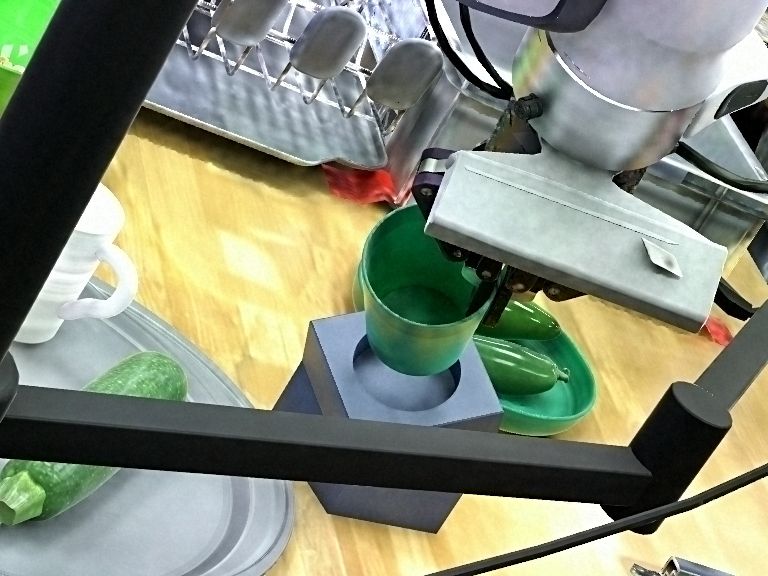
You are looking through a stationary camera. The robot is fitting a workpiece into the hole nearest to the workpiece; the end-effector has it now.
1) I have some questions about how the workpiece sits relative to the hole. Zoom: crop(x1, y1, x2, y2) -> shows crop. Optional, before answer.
crop(260, 190, 590, 520)
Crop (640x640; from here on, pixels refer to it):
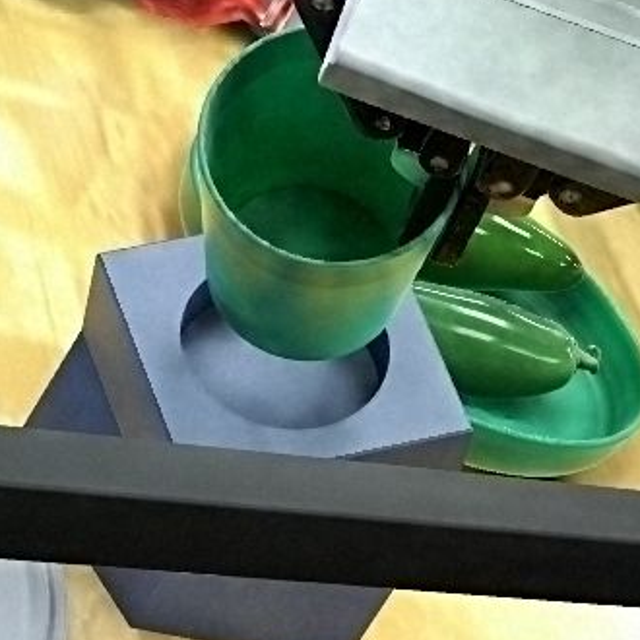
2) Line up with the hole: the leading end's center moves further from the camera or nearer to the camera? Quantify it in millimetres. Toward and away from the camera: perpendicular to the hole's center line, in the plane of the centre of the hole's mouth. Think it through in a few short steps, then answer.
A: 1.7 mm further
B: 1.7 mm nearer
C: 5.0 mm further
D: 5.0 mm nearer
Leading end at (304, 272), hole at (285, 341)
Gap along the axis ≈ 28.1 mm
Pushed straight in, it lands at (290, 328)
Its miss has a component of 13.7 px further from the camera
Scale that way ≈ 2.76 px/mm
Offset = 13.7 / 2.76 = 5.0 mm
Answer: D
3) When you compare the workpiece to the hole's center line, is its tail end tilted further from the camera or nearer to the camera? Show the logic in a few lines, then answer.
Leading end at (304, 272)
50 mm back along its center line: (321, 197)
If it were straight, that would be at (332, 167)
The difference has a component of 29.7 px nearer to the camera
At about 2.82 px/mm, that's 29.7 / 2.82 = 10.5 mm
Its tail end leans asin(10.5 / 50) = 12° that way, so its leading end points further from the camera
Answer: Nearer
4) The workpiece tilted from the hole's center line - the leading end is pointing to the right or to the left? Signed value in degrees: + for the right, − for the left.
1
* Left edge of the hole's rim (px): (182, 314)
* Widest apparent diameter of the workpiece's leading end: 198 px
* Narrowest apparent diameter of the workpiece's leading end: 178 px
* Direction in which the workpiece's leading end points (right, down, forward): [-0.08, 0.43, 0.90]
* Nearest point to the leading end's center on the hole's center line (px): (299, 285)
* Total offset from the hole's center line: 5.0 mm
